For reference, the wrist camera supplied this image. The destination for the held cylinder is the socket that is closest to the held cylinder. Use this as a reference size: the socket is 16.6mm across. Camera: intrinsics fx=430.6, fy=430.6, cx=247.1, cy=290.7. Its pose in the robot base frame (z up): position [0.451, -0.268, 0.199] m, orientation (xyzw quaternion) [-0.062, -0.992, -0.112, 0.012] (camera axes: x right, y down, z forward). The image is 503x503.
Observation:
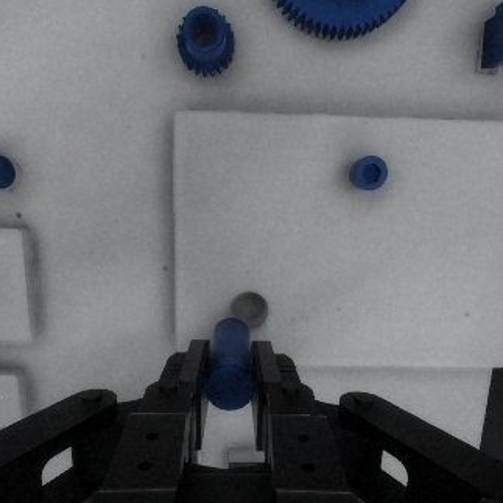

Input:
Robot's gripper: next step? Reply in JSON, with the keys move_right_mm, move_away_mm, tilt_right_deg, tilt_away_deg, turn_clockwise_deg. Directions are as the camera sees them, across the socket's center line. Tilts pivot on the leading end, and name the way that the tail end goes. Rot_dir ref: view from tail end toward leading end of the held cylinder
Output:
{"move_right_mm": 8.3, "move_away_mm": -9.2, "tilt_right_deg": 1, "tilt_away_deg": -1, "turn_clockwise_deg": 0}
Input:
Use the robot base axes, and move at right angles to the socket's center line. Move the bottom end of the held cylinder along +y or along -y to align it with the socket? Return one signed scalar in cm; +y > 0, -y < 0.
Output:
-0.9
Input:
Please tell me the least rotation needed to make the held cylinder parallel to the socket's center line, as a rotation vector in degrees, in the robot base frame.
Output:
[1, -1, 0]
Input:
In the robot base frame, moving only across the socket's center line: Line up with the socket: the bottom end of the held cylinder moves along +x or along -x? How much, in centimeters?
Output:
0.9 cm -x
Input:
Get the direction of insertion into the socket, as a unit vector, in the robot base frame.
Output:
[0.00, 0.00, -1.00]
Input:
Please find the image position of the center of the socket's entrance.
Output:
[248, 310]
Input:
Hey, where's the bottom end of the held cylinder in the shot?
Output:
[231, 334]
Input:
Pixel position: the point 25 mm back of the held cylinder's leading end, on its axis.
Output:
[230, 357]
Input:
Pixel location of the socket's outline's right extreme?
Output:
[268, 309]
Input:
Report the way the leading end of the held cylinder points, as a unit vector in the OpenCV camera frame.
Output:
[-0.03, -0.24, 0.97]
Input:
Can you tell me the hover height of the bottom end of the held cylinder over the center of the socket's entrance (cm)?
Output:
0.3
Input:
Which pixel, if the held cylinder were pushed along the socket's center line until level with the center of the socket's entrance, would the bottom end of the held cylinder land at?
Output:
[231, 332]
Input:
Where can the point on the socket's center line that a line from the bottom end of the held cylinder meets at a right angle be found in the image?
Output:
[249, 312]
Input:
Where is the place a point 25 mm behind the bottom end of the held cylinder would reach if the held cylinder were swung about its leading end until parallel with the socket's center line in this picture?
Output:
[231, 356]
